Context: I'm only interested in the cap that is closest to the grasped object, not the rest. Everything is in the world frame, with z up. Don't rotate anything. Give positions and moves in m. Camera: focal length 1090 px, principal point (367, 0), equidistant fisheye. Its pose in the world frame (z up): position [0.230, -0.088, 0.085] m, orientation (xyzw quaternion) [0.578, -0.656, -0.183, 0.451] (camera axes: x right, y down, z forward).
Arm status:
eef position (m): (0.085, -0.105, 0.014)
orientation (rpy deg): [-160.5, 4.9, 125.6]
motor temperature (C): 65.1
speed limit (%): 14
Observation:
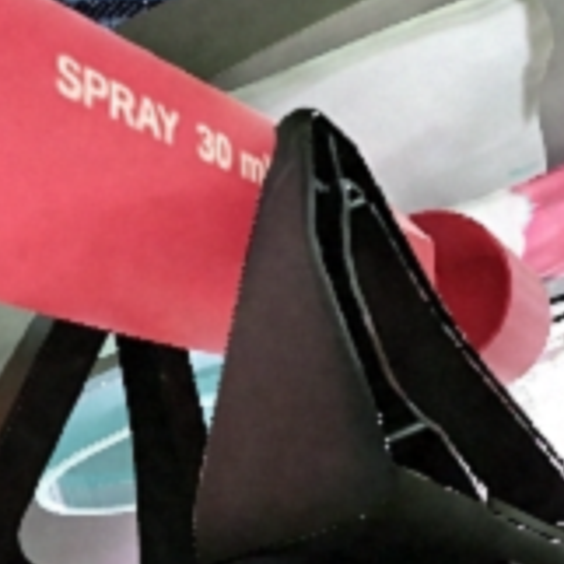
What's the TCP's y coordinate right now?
-0.105
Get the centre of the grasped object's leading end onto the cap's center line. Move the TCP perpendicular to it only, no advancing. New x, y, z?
(0.086, -0.108, 0.011)
